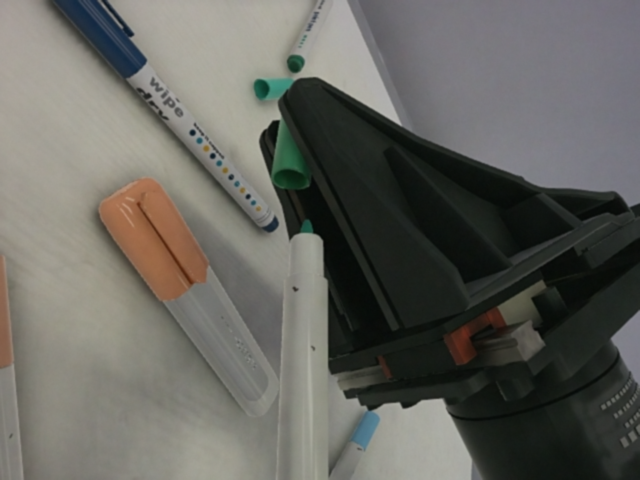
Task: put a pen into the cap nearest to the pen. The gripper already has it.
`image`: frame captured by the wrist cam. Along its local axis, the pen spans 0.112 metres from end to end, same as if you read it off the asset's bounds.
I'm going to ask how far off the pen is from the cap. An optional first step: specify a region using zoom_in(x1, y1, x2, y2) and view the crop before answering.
zoom_in(160, 100, 420, 360)
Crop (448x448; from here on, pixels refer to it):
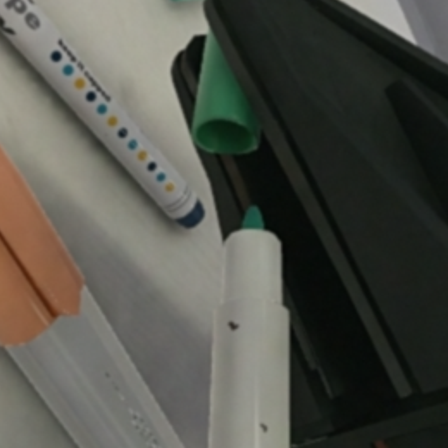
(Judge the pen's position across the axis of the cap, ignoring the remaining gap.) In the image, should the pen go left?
Yes
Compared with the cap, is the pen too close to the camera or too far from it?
Too far
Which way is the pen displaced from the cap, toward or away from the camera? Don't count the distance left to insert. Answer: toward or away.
away
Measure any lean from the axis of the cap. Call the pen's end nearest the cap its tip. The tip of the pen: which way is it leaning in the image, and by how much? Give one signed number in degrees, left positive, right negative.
5°
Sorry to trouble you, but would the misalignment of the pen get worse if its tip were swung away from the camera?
No
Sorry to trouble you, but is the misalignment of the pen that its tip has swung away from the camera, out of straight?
No
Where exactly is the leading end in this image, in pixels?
[253, 206]
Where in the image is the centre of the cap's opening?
[224, 137]
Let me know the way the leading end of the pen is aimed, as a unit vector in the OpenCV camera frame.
[0.00, -0.91, 0.41]
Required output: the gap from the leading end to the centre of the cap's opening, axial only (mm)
12.3 mm
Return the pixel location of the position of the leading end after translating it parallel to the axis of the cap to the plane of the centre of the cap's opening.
[259, 146]
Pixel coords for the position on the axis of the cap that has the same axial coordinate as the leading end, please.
[216, 197]
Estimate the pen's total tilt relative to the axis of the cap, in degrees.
5°
